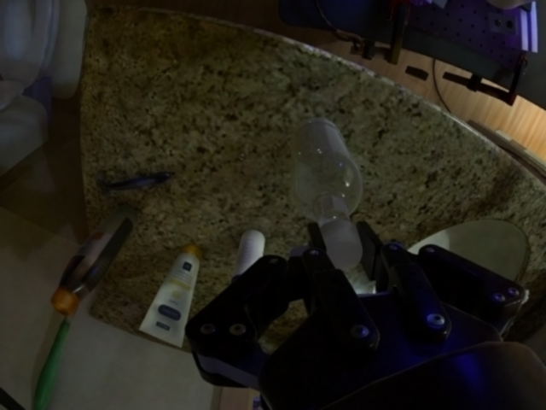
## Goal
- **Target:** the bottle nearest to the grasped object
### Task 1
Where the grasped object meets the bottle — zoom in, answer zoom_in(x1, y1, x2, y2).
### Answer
zoom_in(290, 190, 390, 290)
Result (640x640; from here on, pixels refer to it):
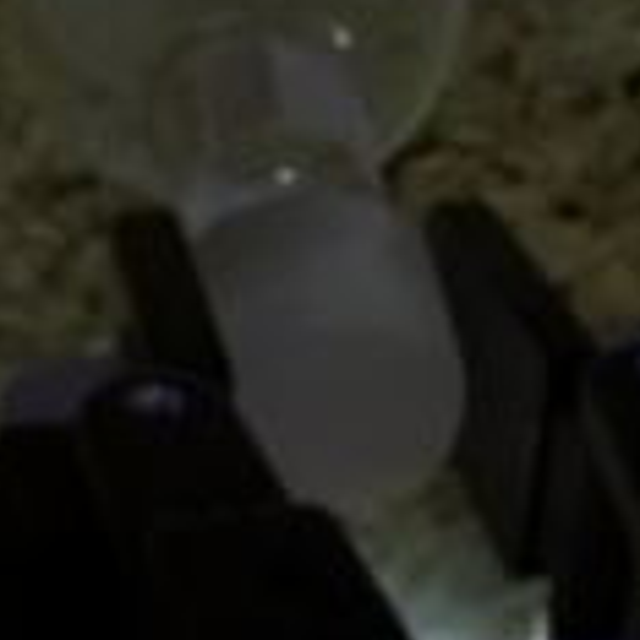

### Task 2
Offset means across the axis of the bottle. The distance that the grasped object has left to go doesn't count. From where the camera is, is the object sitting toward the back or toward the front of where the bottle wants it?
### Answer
back

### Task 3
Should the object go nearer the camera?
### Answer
Yes
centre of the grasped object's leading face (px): [299, 298]
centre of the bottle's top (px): [282, 205]
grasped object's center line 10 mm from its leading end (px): [314, 366]
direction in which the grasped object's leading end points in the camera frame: [0.03, -0.57, 0.82]
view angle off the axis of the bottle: 38°
